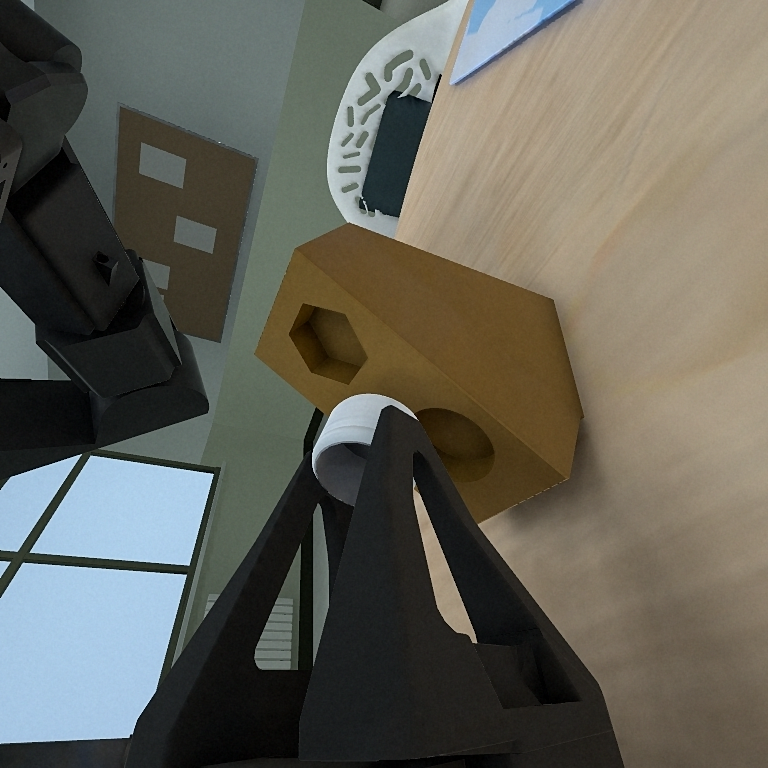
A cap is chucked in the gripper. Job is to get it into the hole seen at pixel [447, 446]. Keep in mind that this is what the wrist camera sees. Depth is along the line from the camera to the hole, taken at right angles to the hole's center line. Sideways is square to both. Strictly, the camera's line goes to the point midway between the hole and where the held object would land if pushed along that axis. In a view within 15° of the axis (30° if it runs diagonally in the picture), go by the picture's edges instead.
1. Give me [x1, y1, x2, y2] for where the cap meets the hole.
[220, 210, 580, 570]
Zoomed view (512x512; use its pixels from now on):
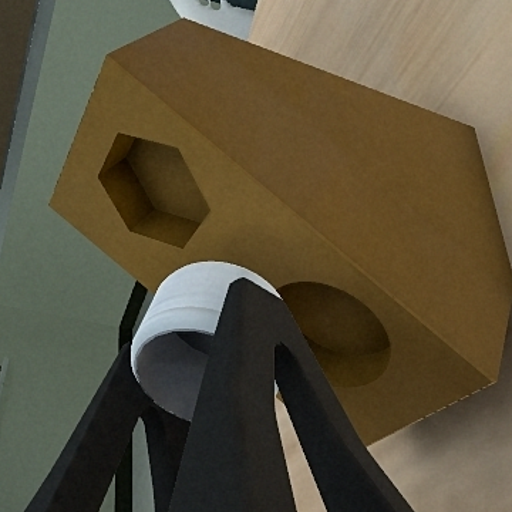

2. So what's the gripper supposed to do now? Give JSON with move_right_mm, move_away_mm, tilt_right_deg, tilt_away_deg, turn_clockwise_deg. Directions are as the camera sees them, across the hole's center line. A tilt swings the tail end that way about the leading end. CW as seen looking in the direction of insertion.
{"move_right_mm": 23.9, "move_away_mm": 5.3, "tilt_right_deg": -14, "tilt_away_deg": 6, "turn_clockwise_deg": 0}
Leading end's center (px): [223, 312]
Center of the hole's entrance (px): [323, 336]
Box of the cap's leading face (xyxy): [159, 258, 289, 359]
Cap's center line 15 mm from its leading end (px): [208, 357]
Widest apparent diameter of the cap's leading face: 133 px
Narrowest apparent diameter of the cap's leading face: 97 px
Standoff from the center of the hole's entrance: 0.0160 m
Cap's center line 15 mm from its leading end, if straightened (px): [191, 353]
